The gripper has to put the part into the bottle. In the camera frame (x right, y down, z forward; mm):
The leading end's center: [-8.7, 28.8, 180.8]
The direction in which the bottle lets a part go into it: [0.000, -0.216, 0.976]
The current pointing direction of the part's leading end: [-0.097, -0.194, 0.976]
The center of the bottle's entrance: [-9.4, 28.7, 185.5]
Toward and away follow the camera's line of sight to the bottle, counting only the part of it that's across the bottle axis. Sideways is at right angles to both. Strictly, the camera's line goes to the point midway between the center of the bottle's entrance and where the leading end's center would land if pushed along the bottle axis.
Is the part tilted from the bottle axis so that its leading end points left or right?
left
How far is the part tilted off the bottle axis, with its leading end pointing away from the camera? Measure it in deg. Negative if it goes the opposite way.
2
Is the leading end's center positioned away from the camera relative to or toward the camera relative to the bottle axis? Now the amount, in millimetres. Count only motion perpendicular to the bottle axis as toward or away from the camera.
toward, 1.0 mm
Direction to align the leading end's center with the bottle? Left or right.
left
